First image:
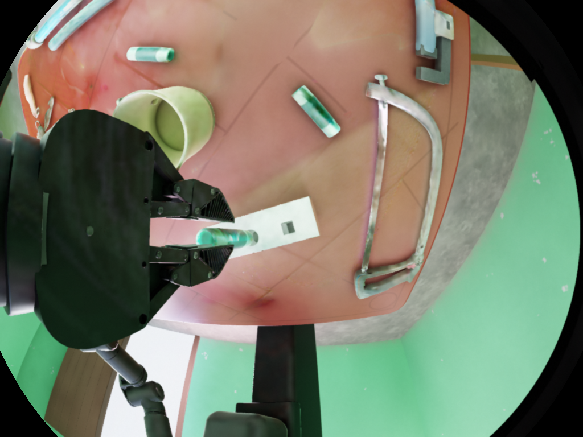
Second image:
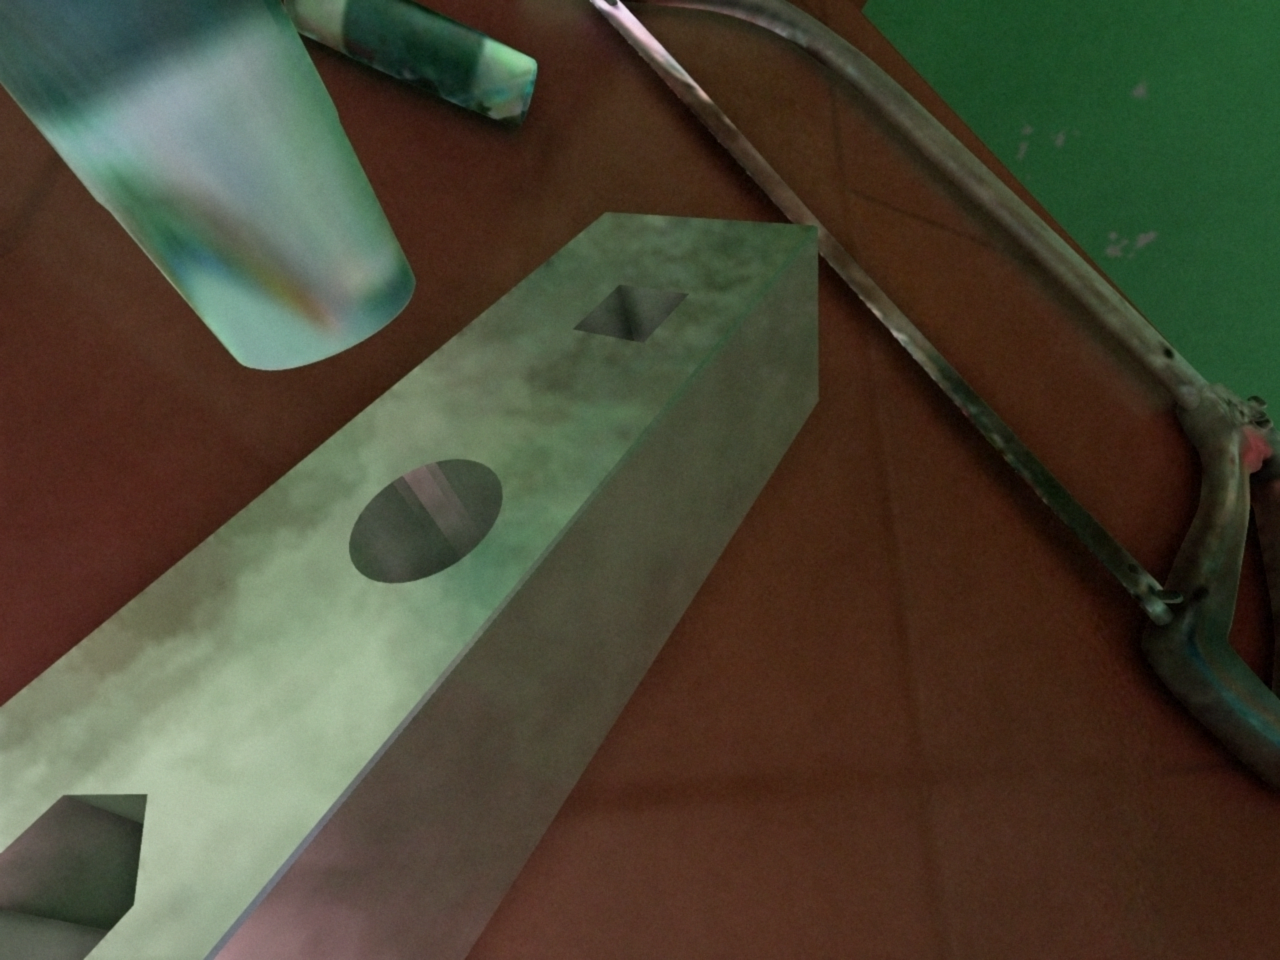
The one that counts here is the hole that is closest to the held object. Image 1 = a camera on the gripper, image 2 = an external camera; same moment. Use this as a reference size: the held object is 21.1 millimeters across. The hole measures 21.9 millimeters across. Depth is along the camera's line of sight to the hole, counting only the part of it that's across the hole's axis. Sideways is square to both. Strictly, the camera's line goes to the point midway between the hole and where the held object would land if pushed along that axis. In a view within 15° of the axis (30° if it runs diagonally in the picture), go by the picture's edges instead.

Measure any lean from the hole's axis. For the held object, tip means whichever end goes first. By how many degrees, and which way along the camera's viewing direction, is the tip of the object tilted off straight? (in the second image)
3° toward the camera
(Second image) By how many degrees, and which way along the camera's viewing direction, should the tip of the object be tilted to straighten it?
3° away from the camera
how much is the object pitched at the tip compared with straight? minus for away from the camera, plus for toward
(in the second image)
+3°
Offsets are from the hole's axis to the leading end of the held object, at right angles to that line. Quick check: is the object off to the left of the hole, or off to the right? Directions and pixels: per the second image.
It's off to the right.
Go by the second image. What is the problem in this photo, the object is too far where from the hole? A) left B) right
B
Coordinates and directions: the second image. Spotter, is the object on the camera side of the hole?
No
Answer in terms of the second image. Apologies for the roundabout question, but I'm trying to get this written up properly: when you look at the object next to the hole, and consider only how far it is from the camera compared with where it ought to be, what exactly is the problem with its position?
It's too far from the camera
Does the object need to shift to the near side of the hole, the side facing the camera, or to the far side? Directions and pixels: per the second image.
near
